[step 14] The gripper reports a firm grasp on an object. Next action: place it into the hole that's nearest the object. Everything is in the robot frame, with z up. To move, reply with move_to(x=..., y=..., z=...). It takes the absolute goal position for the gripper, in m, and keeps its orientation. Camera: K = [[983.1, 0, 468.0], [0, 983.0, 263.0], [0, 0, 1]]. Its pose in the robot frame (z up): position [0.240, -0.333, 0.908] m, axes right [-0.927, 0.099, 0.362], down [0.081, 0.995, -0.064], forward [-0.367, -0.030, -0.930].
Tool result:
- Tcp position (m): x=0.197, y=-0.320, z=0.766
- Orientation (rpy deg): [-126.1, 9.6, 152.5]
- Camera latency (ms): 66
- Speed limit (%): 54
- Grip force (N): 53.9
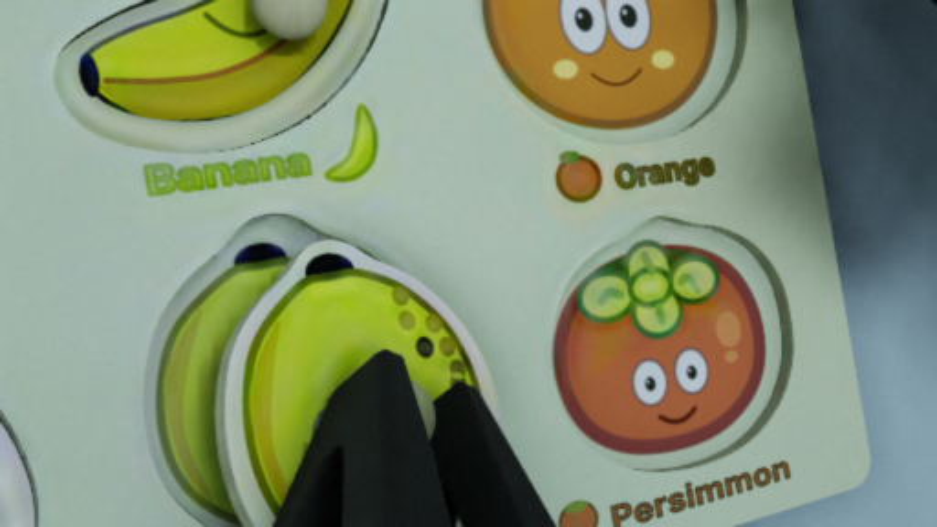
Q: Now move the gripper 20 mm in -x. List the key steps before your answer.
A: Now at x=0.197, y=-0.320, z=0.766
Move by x=-0.020, y=0.000, z=0.000
x: 0.197 - 0.020 = 0.177
y: -0.320 + 0.000 = -0.320
z: 0.766 + 0.000 = 0.766
=> move_to(x=0.177, y=-0.320, z=0.766)

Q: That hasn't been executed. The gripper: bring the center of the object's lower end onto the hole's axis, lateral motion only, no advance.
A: move_to(x=0.204, y=-0.325, z=0.766)
